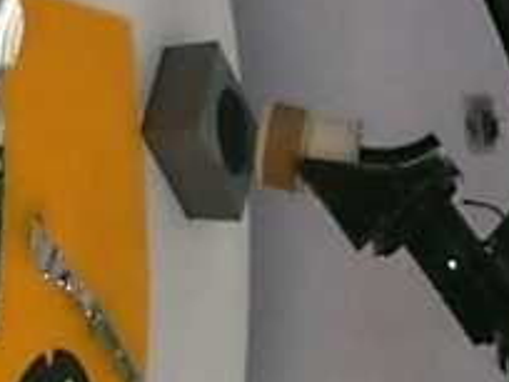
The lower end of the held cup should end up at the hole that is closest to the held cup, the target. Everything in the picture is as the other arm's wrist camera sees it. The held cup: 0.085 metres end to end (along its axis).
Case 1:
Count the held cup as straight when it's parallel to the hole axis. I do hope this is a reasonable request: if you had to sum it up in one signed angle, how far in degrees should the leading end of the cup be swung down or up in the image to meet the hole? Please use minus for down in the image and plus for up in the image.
-15°

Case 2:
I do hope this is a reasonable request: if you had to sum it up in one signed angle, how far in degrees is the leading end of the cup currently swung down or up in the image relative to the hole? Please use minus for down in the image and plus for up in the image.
+15°

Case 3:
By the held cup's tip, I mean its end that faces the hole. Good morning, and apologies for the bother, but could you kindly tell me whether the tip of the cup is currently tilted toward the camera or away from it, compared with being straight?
Toward

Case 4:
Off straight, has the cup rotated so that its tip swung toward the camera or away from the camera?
Toward the camera

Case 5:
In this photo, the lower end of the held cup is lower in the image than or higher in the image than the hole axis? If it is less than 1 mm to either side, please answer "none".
Lower

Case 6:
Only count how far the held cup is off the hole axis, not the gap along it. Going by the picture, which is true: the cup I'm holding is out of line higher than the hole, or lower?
lower

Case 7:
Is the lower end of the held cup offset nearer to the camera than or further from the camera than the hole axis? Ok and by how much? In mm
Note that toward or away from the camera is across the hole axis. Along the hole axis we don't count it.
Unclear from this view: somewhere between 3.0 mm nearer and 21.0 mm further. A closer look or another angle would help.
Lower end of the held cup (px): (261, 140)
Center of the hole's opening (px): (233, 131)
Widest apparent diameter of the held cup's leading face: 76 px
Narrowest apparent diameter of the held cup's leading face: 10 px
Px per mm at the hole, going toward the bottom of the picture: 1.2
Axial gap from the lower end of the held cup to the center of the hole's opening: 23.4 mm
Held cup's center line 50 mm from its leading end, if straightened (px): (315, 139)
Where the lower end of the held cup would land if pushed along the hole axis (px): (236, 140)
